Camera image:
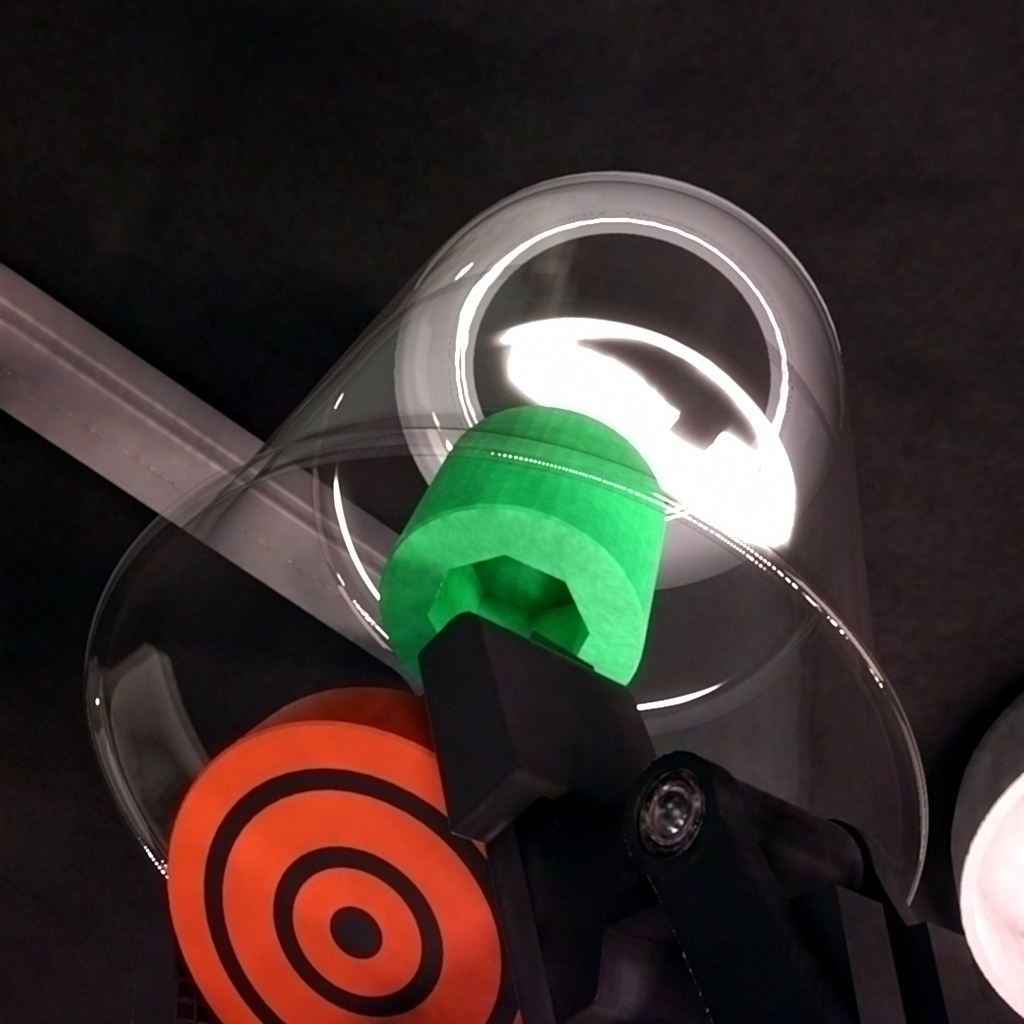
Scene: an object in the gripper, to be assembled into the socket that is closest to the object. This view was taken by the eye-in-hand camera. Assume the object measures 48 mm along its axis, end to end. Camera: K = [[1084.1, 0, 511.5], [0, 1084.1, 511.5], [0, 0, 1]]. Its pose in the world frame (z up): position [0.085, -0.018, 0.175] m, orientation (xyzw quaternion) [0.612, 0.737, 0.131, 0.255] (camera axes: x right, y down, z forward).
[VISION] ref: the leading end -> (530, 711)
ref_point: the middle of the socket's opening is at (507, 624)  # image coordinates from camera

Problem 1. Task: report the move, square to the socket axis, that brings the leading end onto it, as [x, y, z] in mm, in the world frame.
[-2.5, -6.2, 0.0]
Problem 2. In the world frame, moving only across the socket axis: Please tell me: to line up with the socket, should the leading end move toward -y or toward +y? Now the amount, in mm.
-y, 6 mm
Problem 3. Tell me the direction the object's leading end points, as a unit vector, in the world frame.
[0.27, 0.16, -0.95]
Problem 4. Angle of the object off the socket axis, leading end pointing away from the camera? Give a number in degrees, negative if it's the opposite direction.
15
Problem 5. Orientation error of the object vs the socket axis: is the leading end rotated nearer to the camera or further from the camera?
further
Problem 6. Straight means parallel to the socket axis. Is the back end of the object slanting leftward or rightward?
It slants leftward.
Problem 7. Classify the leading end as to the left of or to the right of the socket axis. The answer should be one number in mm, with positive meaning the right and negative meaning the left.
6
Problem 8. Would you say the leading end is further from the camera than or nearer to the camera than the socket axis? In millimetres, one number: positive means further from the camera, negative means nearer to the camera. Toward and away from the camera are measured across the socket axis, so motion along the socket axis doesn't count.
2
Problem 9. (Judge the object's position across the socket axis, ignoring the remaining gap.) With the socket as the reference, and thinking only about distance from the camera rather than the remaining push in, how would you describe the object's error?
Further from the camera than the target
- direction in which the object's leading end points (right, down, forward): [0.32, -0.22, 0.92]
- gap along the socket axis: 13 mm
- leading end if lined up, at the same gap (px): (485, 684)
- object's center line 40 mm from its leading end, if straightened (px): (445, 990)
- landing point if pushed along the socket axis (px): (549, 648)
